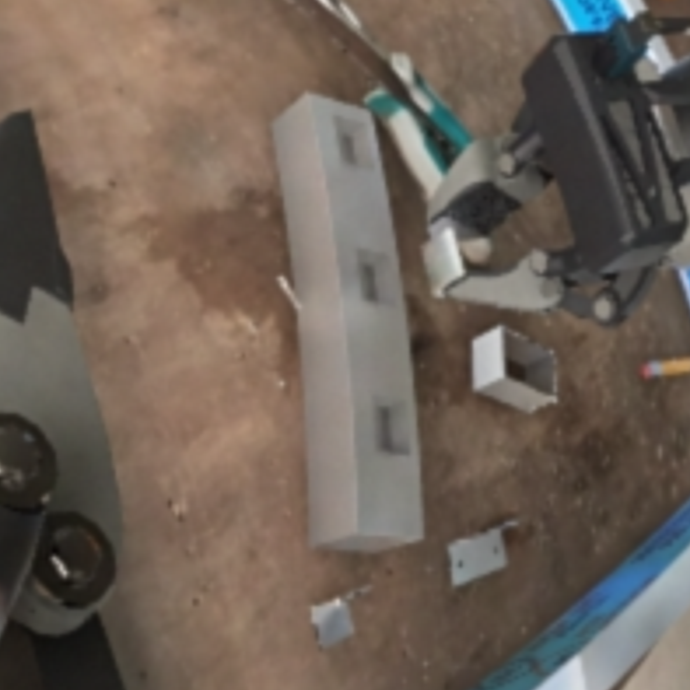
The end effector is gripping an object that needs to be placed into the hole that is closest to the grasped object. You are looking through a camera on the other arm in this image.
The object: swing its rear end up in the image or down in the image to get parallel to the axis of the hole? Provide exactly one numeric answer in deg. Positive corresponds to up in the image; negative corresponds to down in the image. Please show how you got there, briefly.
Leading end at [441, 270]
10 mm back along its center line: [456, 261]
If it were straight, that would be at [457, 261]
The difference has a component of 0.6 px up in the image
At about 2.46 px/mm, that's 0.6 / 2.46 = 0.2 mm
Its rear end leans asin(0.2 / 10) = 1° that way, so its leading end points down in the image
Answer: -1
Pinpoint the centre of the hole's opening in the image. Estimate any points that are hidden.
[376, 277]
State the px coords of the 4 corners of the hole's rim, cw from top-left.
[355, 246], [389, 254], [396, 307], [362, 300]
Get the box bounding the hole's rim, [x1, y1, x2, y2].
[355, 246, 396, 307]
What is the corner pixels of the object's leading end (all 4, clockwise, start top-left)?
[420, 246], [450, 246], [462, 294], [432, 296]
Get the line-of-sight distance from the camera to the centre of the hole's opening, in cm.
54.3 cm
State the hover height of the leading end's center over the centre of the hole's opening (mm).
28.0 mm
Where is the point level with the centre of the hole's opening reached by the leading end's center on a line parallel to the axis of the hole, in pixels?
[399, 295]
